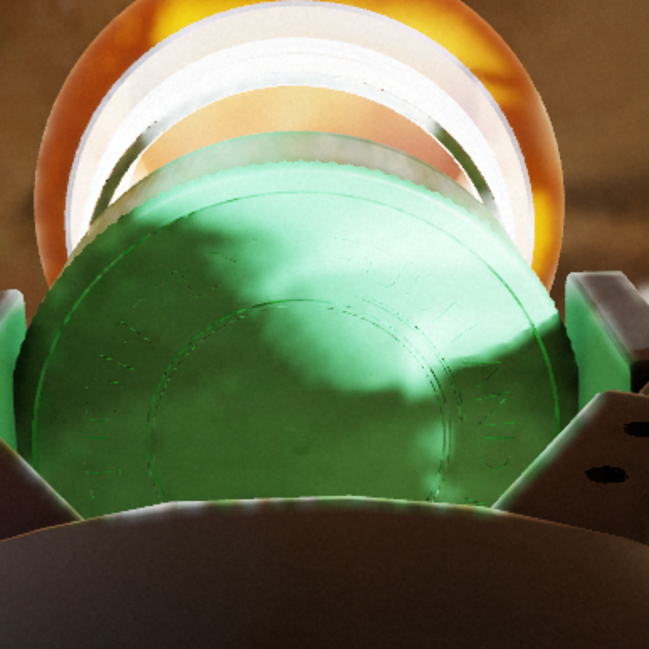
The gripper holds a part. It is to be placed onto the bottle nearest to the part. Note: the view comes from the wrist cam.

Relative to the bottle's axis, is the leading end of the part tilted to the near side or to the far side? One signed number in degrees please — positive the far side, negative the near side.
-4

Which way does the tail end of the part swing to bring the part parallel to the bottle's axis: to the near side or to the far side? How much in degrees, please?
Near side, 4°

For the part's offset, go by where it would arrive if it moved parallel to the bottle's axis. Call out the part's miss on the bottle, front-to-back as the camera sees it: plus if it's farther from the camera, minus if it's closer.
+9.8 mm

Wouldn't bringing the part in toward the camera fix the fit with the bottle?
Yes

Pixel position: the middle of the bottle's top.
[298, 287]

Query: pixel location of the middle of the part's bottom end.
[297, 379]

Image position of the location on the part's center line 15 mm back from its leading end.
[298, 428]

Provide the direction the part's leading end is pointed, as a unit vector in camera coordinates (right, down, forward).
[-0.07, -0.25, 0.97]

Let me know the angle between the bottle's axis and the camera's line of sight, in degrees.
16°

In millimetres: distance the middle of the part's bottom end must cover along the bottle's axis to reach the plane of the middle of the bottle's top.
10.8 mm

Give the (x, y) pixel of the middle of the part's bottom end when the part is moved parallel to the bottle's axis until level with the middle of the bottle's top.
[298, 354]

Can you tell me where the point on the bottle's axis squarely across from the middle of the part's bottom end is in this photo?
[297, 309]
